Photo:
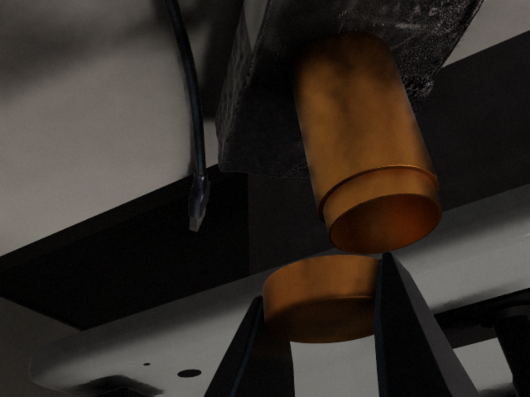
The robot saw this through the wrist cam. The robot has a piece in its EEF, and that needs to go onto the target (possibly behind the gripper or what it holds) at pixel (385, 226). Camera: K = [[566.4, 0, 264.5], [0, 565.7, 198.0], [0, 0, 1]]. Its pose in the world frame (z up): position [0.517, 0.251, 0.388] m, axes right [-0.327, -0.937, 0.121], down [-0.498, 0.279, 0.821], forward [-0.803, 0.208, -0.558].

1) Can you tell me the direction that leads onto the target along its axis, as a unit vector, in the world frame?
[0.00, 0.00, -1.00]

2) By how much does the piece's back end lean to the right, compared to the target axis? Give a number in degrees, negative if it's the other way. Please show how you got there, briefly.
Leading end at (328, 283)
10 mm back along its center line: (333, 322)
If it were straight, that would be at (336, 321)
The difference has a component of 2.8 px to the left
At about 4.15 px/mm, that's 2.8 / 4.15 = 0.7 mm
Its back end leans asin(0.7 / 10) = 4° that way, so its leading end points to the right
=> -4

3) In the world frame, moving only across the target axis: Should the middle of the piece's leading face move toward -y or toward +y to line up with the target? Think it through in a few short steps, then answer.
Move to the right ≈ 17.4 mm, along [-0.09, -1.00, 0.00]
Move away from the viewer ≈ 3.1 mm, along [-1.00, 0.09, 0.00]
y: 17.4 × -1.0 + 3.1 × 0.09 = -17.1 mm
=> -y

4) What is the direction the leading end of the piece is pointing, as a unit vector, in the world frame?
[0.02, -0.07, -1.00]

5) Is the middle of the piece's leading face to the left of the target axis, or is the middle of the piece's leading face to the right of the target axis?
Left

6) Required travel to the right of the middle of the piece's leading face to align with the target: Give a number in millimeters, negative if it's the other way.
+17.4

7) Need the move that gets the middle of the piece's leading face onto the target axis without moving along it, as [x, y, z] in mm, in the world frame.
[-4.6, -17.1, 0.0]

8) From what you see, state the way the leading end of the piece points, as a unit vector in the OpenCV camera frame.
[-0.06, -0.85, 0.53]

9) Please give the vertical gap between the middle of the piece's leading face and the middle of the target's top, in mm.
14.1

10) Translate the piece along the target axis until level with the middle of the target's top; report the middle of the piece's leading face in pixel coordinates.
(319, 235)
